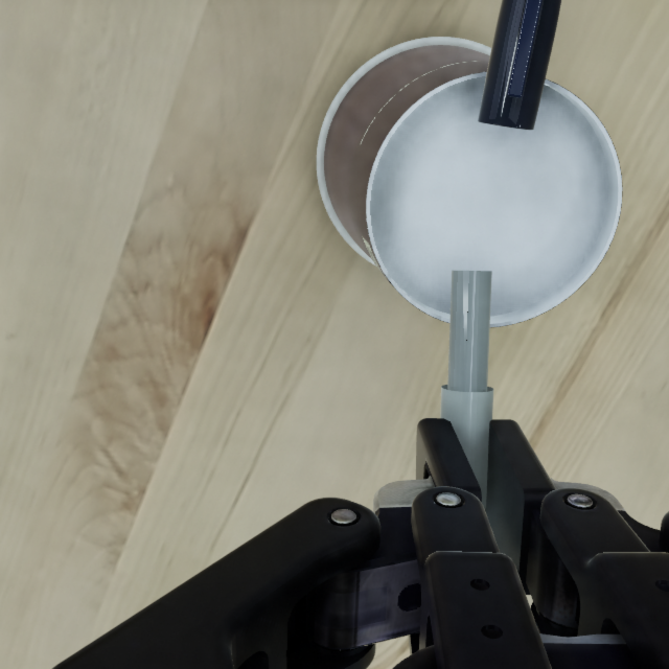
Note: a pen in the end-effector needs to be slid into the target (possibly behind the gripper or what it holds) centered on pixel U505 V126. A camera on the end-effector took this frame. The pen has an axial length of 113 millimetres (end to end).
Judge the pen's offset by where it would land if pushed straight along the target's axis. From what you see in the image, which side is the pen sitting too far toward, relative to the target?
The left
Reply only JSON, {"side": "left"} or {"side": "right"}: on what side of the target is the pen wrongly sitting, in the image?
{"side": "left"}
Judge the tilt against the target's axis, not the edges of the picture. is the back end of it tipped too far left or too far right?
right
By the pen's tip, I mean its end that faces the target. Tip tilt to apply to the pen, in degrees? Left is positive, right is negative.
-10°
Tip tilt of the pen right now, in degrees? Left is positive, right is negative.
+10°
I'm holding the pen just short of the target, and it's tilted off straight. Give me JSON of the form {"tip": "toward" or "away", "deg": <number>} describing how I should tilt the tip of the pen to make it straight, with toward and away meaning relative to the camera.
{"tip": "toward", "deg": 11}
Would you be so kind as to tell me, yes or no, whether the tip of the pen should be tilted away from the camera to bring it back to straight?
No
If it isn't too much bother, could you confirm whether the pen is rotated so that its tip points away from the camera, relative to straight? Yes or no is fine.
Yes
